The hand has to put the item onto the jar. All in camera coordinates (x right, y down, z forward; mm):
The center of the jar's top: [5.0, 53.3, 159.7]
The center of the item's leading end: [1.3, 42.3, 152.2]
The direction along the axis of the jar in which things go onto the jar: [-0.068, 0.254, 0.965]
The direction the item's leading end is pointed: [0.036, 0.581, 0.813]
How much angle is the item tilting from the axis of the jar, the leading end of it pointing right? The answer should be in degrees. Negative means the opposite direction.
+6
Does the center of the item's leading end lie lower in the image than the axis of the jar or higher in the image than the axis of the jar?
higher
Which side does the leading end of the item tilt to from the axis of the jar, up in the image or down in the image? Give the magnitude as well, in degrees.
down, 21°
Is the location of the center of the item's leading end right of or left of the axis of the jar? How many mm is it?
left, 4.4 mm
